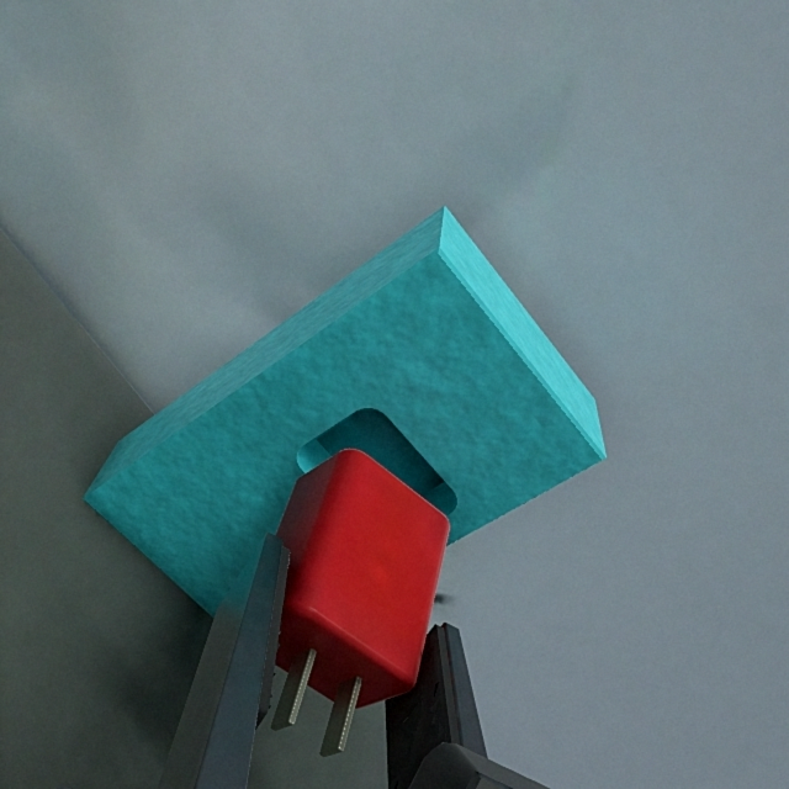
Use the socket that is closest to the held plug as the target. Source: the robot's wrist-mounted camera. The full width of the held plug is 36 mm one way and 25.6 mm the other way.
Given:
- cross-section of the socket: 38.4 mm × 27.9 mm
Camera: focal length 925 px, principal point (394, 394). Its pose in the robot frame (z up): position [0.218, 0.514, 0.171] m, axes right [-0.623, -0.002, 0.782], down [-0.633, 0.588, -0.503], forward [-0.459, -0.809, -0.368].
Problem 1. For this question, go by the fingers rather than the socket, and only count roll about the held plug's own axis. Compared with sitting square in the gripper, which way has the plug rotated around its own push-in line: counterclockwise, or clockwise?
It has rotated clockwise, by 12.2 degrees.
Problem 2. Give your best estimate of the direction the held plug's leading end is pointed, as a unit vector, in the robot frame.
[-0.02, -0.97, 0.25]
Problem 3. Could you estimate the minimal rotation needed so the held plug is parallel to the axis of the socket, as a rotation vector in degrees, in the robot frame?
[14, -2, -6]
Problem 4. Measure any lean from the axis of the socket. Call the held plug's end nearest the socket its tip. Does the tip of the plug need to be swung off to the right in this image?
No.
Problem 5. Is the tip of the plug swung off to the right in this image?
Yes.
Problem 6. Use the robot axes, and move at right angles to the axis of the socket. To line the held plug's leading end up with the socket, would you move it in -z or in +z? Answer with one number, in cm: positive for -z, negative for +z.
-0.13
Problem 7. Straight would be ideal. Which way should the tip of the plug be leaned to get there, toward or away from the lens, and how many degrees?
Away from the lens, 14.8°
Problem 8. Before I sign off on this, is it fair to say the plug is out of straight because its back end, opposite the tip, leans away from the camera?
Yes
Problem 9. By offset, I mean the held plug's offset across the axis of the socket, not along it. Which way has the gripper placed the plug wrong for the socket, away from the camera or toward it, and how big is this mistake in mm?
Away from the camera, 1.8 mm.
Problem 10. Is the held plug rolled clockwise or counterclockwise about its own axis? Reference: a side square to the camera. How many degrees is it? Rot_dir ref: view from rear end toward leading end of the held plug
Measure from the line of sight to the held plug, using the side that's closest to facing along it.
30.8 degrees clockwise
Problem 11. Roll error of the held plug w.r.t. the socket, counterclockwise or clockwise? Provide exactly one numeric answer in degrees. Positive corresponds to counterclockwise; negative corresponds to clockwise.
7.2
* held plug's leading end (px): (373, 500)
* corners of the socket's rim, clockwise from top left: (287, 455), (372, 400), (465, 504), (381, 552)
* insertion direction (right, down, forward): [0.09, -0.50, 0.86]
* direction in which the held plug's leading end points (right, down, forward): [0.21, -0.68, 0.70]
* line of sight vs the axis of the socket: 35.8 degrees
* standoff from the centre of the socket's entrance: 0.64 cm
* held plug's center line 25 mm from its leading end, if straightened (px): (362, 566)
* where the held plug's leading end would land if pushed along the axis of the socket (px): (376, 486)
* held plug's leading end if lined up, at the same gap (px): (374, 495)
